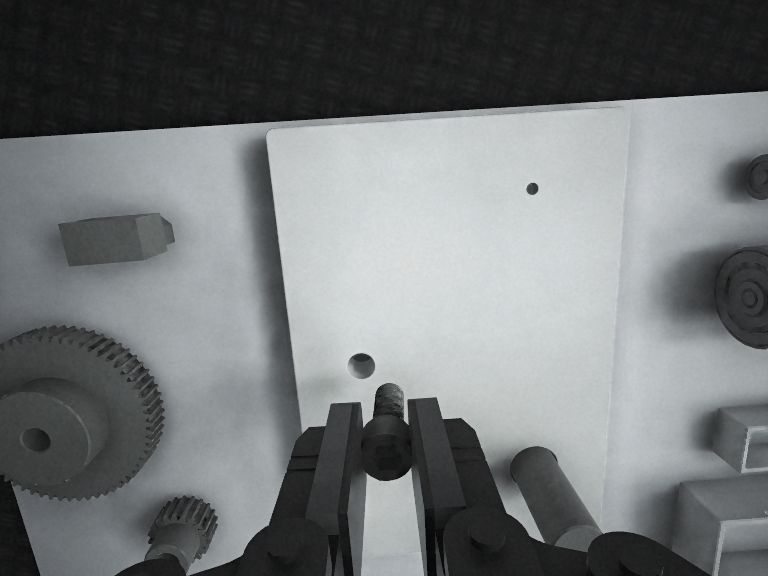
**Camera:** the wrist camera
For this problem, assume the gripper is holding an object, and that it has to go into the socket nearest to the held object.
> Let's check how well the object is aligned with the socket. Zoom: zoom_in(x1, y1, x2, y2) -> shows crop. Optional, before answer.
zoom_in(300, 310, 470, 480)
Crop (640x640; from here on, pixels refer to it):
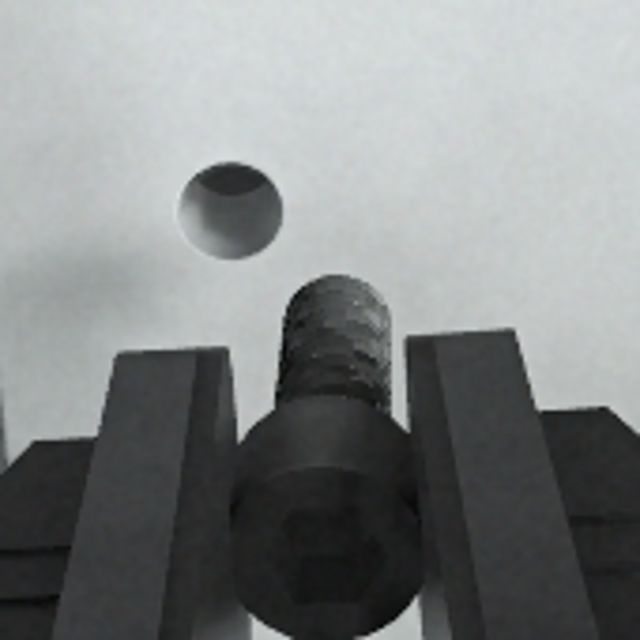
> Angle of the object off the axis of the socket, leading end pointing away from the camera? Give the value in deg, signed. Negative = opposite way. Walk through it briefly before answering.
If it were straight, the object would be seen about 28° from end-on
It's seen about 29° from end-on
Its tail end leans 29 - 28 = 1° away from the camera, so its leading end points towards the camera
Answer: -1
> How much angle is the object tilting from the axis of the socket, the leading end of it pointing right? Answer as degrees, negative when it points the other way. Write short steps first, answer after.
Leading end at (337, 321)
20 mm back along its center line: (328, 479)
If it were straight, that would be at (351, 473)
The difference has a component of 22.8 px left
At about 15.82 px/mm, that's 22.8 / 15.82 = 1.4 mm
Its tail end leans asin(1.4 / 20) = 4° that way, so its leading end points right
Answer: 4
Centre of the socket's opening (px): (229, 212)
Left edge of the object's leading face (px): (283, 321)
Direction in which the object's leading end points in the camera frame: [0.04, -0.27, 0.96]
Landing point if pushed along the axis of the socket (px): (326, 205)
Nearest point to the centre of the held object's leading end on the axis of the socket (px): (225, 329)
